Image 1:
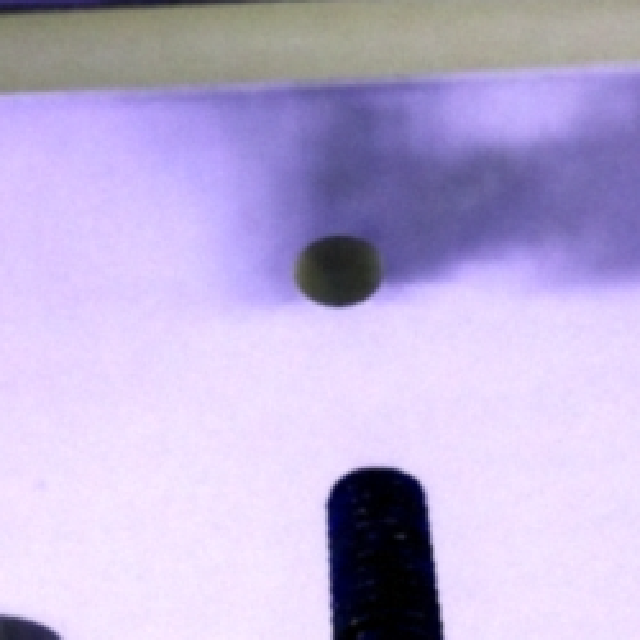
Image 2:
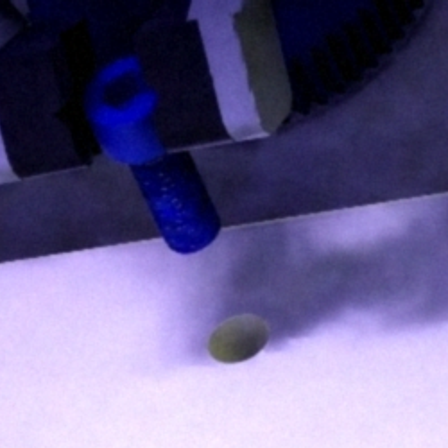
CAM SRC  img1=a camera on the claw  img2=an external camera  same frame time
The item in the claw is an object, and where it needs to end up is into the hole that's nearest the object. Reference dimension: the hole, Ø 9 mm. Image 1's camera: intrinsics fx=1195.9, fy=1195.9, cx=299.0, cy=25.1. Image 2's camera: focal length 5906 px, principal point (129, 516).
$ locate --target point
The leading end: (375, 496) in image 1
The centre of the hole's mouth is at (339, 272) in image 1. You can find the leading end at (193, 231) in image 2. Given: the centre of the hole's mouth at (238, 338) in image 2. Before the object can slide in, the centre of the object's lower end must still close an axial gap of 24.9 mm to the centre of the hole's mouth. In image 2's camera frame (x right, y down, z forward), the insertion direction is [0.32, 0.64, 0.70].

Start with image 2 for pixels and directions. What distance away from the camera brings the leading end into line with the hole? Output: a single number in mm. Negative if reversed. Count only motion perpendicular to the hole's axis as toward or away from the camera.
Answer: 3.3
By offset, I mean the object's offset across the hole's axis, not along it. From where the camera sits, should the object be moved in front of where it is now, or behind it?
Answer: behind
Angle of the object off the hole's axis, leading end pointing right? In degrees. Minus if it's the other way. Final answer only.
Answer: 1
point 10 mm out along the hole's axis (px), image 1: (344, 343)
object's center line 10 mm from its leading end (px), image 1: (383, 605)
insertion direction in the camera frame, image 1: [-0.02, -0.48, 0.88]
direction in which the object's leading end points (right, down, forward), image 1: [0.00, -0.48, 0.88]
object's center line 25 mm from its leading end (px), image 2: (133, 107)
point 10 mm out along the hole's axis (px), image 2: (216, 291)
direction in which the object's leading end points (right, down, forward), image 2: [0.33, 0.63, 0.70]
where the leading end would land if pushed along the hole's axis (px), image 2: (248, 351)
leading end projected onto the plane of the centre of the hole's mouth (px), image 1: (357, 293)
